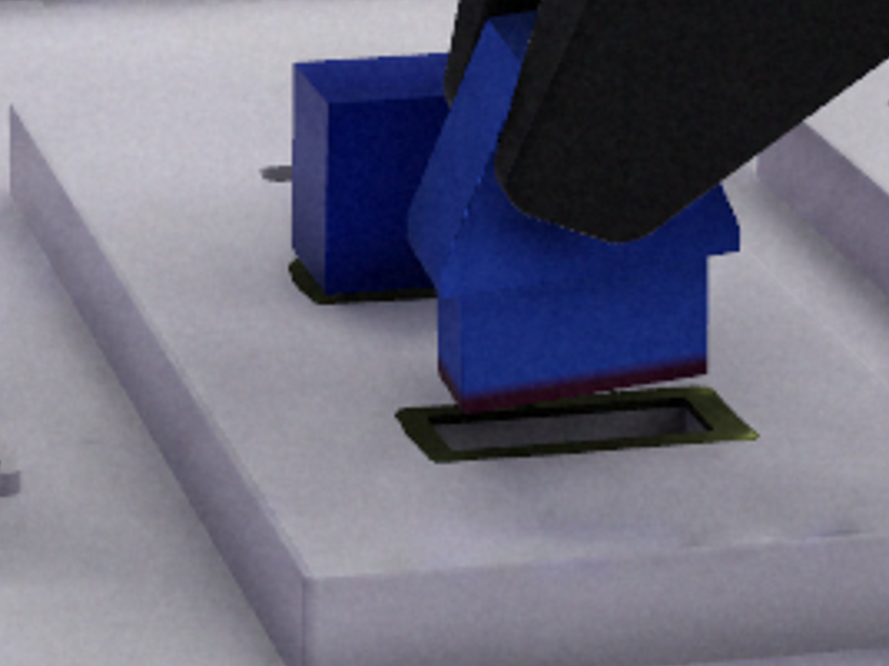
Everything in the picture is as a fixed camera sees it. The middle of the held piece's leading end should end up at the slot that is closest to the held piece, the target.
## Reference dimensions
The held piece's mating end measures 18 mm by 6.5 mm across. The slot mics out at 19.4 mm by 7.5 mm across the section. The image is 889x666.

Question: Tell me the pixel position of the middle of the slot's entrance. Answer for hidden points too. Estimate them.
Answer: (569, 423)

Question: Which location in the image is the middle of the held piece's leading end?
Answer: (572, 373)

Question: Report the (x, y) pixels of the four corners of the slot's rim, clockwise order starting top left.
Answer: (423, 416), (685, 396), (717, 431), (450, 451)

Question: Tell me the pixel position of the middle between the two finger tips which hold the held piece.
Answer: (550, 190)

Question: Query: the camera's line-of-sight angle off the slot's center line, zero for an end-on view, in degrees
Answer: 70

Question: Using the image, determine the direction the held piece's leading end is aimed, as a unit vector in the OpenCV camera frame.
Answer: [0.04, 0.86, 0.50]

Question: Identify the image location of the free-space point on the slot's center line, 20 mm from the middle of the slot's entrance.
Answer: (576, 152)

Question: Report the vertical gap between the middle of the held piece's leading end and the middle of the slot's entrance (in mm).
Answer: 4

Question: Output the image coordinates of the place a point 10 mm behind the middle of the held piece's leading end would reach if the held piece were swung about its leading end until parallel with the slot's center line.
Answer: (575, 237)

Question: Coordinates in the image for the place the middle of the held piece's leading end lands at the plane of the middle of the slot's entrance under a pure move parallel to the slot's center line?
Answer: (570, 432)

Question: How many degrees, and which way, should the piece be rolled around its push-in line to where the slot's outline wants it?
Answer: 3° clockwise.

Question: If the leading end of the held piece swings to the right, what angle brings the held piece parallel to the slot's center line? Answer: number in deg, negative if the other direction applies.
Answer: -1

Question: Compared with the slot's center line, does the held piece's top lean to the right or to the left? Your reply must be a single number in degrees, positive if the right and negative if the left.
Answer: -1

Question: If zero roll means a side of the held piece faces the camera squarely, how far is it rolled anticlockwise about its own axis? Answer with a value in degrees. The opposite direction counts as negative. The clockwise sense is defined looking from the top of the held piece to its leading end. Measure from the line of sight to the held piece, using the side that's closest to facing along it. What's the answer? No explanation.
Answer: 18

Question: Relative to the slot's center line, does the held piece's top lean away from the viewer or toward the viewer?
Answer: Toward

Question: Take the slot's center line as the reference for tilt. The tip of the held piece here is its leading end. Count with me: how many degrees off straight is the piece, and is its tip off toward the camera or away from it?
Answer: 9 degrees, away from the camera.
